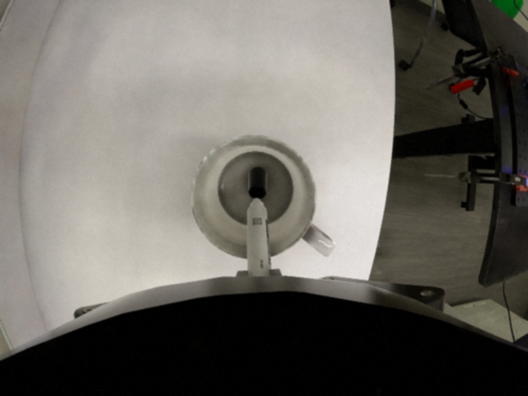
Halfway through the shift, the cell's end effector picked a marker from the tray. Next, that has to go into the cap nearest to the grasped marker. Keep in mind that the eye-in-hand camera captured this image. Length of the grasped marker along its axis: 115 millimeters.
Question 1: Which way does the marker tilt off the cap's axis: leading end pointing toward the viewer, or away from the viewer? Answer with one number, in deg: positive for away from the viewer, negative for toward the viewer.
-1
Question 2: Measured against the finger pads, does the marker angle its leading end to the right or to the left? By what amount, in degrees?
Right, 1 deg
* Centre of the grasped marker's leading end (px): (257, 196)
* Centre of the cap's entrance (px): (257, 192)
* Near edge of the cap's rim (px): (257, 186)
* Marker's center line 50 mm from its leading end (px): (258, 238)
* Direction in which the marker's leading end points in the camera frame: [-0.05, -0.64, 0.77]
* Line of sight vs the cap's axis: 37 deg
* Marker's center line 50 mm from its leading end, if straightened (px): (255, 237)
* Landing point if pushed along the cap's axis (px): (257, 192)
